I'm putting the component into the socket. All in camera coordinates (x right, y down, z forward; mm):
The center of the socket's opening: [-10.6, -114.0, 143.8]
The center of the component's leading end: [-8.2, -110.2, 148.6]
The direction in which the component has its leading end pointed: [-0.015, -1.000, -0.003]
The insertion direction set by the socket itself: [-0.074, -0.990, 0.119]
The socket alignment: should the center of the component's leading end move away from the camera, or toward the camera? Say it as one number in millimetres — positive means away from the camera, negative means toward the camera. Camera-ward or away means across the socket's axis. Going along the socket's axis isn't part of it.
-5.1

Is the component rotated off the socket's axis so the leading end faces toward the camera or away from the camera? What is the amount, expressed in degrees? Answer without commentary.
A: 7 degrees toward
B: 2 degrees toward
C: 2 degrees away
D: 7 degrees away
A

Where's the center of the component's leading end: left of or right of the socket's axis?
right

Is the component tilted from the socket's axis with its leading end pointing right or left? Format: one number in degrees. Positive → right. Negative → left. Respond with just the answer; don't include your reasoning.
+3
